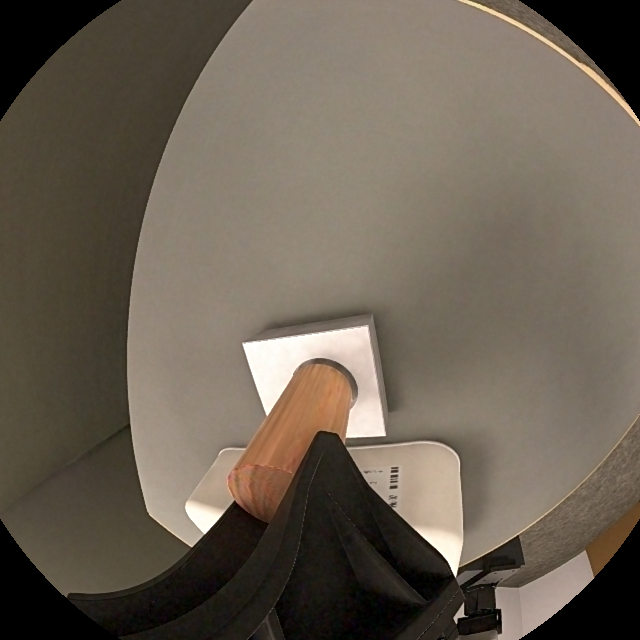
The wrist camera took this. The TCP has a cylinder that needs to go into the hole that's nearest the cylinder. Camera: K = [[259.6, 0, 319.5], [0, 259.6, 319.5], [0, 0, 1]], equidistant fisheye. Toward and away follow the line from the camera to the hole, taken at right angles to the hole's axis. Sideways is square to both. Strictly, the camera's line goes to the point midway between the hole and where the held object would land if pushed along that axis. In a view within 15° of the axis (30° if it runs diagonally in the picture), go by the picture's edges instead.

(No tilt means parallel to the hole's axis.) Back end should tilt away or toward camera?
away
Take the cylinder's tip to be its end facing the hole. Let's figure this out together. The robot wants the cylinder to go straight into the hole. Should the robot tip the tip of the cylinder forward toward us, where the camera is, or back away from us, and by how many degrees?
Forward toward us, 4 degrees.
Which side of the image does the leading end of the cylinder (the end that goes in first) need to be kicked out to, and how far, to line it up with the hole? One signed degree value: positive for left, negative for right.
-4°
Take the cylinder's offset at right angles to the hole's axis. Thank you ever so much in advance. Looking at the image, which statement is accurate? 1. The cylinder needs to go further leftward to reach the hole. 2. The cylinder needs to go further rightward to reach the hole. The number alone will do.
2
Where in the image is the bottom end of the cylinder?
(320, 392)
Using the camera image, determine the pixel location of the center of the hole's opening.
(323, 389)
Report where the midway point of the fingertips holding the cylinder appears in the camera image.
(292, 456)
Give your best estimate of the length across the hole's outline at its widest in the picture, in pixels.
69 px
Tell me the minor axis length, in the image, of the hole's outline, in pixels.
56 px
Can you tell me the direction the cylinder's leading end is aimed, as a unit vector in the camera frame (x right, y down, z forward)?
[0.18, -0.24, 0.95]
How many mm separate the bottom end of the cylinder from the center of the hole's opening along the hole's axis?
5.7 mm
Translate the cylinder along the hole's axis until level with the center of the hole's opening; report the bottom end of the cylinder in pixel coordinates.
(322, 388)
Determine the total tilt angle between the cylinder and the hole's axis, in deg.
6°
